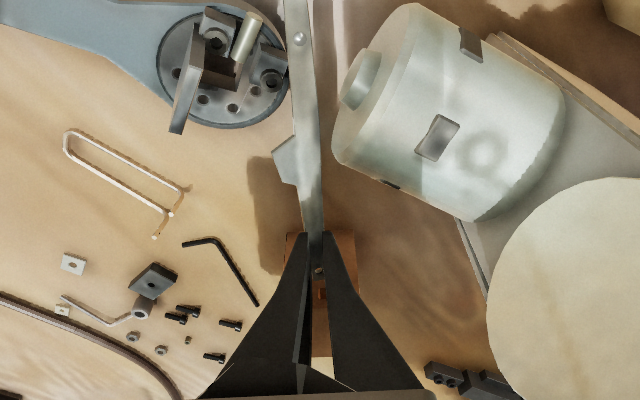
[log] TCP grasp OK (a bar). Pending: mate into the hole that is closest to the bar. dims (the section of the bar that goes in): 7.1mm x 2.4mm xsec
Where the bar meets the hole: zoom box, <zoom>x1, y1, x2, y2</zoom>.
<zoom>260, 220, 370, 330</zoom>
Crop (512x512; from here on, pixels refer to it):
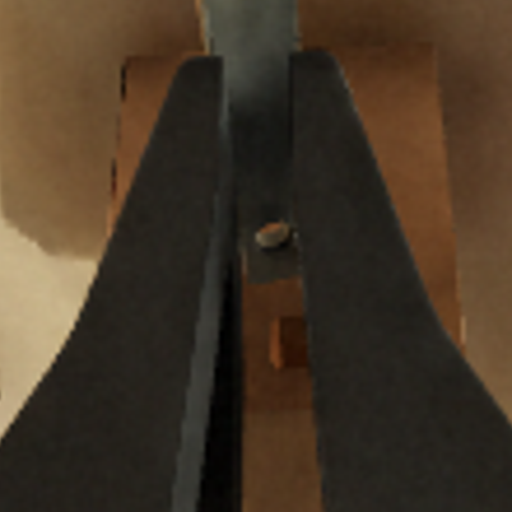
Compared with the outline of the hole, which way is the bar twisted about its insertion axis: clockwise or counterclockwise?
It's twisted counterclockwise.
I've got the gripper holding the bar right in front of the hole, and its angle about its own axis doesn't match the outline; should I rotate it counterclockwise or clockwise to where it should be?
Rotate it 15.0° clockwise.
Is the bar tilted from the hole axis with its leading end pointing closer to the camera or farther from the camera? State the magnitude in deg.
farther, 0.5°
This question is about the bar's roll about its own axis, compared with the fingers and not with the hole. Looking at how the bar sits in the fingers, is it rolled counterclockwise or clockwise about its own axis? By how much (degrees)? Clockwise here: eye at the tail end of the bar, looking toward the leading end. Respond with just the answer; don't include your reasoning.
counterclockwise, 14.5°
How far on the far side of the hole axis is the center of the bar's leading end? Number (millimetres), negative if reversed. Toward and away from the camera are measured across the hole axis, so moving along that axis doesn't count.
+2
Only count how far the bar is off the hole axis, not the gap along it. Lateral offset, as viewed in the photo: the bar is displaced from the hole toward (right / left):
Left
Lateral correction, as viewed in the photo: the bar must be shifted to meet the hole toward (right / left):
Right
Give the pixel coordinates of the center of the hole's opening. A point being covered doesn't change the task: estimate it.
(333, 340)
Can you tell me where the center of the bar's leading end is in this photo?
(279, 272)
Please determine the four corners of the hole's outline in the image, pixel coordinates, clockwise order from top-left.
(270, 317), (394, 312), (397, 364), (270, 369)
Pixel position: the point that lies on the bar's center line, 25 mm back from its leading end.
(254, 37)
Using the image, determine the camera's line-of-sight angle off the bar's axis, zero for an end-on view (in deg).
44.9°
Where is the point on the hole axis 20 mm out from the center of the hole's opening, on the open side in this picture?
(323, 162)
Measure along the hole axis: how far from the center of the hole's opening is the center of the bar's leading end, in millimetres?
7 mm
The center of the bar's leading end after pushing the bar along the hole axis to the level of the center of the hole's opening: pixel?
(283, 330)
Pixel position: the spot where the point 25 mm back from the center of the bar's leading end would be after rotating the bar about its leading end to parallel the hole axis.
(261, 35)
